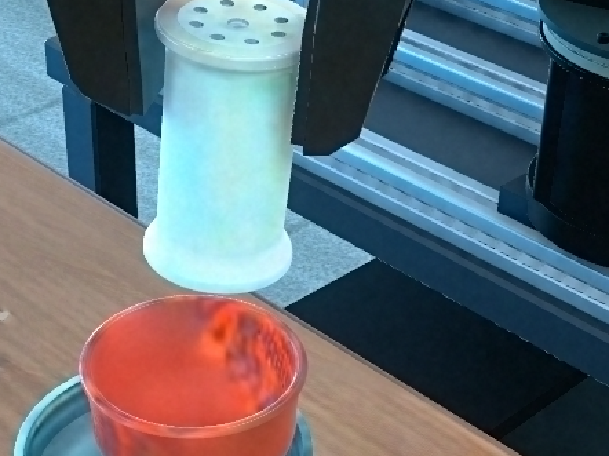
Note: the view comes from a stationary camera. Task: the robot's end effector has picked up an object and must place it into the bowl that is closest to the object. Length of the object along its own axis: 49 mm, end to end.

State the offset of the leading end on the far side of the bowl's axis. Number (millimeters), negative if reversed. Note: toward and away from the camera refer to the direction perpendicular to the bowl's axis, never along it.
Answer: 1.6
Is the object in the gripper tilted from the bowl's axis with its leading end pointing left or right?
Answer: Left
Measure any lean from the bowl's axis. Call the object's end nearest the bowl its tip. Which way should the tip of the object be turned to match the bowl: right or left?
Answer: Right
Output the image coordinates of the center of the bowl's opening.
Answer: (193, 358)
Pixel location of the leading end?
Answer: (217, 251)
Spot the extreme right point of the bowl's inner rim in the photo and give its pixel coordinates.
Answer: (297, 357)
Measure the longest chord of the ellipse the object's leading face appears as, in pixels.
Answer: 149 px
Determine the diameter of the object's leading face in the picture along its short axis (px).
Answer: 83 px
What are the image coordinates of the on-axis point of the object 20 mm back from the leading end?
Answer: (225, 163)
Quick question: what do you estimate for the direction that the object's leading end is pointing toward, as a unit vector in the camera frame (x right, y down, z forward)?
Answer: [-0.09, 0.81, 0.58]
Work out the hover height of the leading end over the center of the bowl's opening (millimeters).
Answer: 25.2 mm
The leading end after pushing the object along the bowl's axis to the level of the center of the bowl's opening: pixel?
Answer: (218, 353)
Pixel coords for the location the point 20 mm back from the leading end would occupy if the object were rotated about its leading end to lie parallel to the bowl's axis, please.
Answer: (217, 162)
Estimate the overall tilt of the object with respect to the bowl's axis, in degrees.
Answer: 5 degrees
